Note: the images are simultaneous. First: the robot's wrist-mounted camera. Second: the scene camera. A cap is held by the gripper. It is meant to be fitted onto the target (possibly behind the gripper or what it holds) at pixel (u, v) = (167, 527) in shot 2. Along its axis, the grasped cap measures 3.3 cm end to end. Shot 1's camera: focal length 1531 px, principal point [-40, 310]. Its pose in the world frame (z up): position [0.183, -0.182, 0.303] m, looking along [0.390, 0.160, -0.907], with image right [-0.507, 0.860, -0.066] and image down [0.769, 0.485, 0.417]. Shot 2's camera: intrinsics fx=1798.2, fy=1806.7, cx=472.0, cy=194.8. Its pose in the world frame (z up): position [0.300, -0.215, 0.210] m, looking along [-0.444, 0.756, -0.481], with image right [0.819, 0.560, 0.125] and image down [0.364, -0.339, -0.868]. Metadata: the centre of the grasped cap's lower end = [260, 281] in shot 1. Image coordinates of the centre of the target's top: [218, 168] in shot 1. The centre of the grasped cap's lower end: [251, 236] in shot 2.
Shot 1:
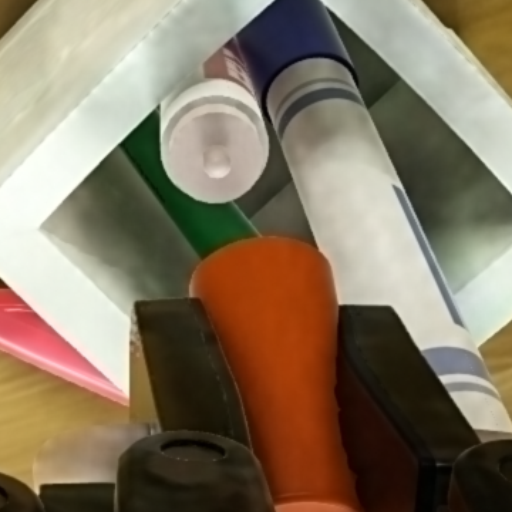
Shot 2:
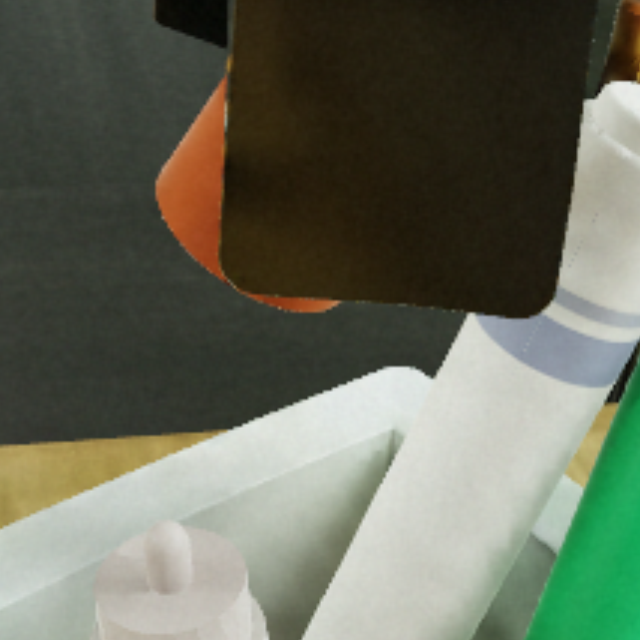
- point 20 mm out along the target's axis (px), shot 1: [233, 227]
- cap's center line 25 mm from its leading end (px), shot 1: [287, 470]
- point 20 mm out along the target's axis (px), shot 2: [179, 311]
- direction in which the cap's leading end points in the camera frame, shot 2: [-0.56, 0.73, 0.38]
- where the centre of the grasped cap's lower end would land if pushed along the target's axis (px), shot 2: [230, 512]
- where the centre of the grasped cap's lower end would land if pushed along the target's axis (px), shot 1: [238, 201]

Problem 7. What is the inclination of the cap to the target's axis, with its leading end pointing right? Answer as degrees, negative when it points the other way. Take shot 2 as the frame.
-27

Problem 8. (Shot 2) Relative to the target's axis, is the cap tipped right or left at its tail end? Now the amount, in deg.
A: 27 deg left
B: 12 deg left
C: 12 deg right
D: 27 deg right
D

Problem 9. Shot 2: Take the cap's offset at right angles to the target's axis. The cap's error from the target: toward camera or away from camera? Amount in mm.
Away from camera, 2.1 mm.

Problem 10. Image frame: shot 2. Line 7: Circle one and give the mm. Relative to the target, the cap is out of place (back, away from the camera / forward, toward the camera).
Back, away from the camera, 2.1 mm
